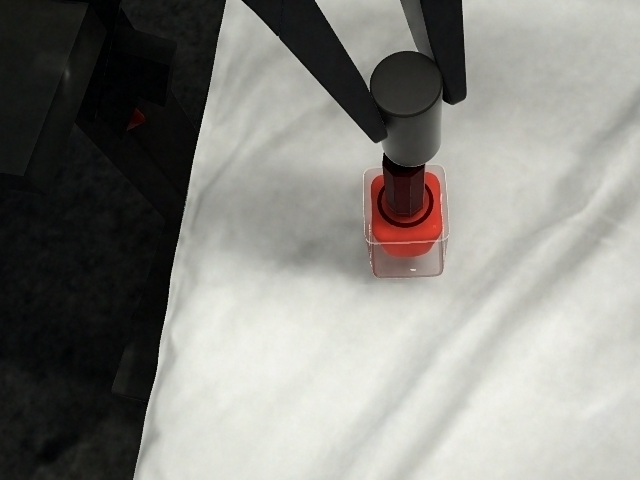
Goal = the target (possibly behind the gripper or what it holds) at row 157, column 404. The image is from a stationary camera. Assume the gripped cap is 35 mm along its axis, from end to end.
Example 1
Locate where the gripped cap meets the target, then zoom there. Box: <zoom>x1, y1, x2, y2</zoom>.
<zoom>300, 10, 510, 220</zoom>
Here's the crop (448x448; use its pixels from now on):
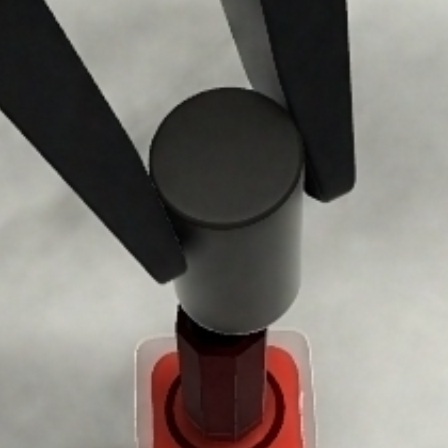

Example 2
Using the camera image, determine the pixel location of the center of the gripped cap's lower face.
[237, 274]

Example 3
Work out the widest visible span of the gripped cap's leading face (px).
130 px

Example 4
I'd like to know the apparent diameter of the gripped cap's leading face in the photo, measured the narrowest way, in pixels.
119 px

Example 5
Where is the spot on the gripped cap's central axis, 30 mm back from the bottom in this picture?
[227, 173]

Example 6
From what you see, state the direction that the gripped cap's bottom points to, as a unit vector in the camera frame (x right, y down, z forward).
[0.17, 0.23, 0.96]

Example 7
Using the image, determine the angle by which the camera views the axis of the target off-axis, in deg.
26°

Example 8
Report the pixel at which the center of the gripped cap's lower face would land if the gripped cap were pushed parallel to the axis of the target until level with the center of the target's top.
[237, 288]

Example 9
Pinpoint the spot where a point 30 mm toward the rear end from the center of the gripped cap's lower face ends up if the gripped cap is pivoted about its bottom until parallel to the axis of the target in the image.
[236, 148]

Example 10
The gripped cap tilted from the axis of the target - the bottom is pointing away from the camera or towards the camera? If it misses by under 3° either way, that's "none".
Away

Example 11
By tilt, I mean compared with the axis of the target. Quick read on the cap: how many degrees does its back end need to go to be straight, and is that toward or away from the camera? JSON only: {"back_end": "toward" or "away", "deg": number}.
{"back_end": "away", "deg": 6}

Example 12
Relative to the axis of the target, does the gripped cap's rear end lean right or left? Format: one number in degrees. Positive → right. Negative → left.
-2

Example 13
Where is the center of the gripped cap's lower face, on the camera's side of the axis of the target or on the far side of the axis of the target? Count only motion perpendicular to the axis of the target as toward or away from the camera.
Far side

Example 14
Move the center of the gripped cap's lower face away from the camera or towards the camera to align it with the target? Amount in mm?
Towards, 3.9 mm
